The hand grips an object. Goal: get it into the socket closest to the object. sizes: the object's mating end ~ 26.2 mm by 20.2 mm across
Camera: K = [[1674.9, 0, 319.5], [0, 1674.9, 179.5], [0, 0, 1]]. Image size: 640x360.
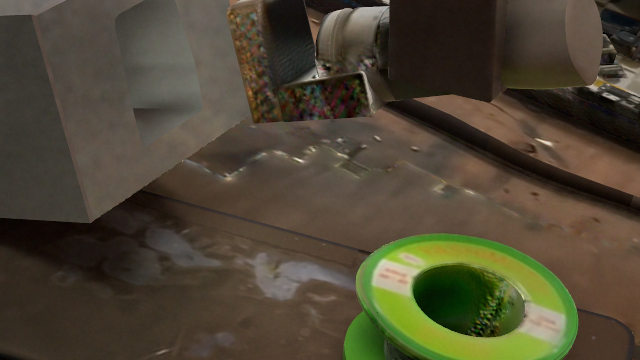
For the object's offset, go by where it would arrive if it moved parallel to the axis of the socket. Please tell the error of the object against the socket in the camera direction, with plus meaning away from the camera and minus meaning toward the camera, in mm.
+2.5 mm
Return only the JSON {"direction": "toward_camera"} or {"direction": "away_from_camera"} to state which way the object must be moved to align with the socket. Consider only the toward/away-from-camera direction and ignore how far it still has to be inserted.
{"direction": "toward_camera"}
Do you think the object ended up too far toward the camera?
No
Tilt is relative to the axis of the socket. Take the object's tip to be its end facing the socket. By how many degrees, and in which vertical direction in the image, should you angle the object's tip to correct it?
4.3° up
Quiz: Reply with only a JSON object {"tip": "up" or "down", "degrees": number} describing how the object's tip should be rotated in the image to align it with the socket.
{"tip": "up", "degrees": 4.3}
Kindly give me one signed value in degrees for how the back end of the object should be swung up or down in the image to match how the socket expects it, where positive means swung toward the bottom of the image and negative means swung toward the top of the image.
+4.3°
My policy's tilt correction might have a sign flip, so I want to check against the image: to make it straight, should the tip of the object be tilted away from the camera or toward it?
The tip should be tilted away from the camera.
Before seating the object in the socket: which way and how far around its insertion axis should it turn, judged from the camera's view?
counterclockwise 1.9°
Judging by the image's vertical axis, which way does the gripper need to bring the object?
Down
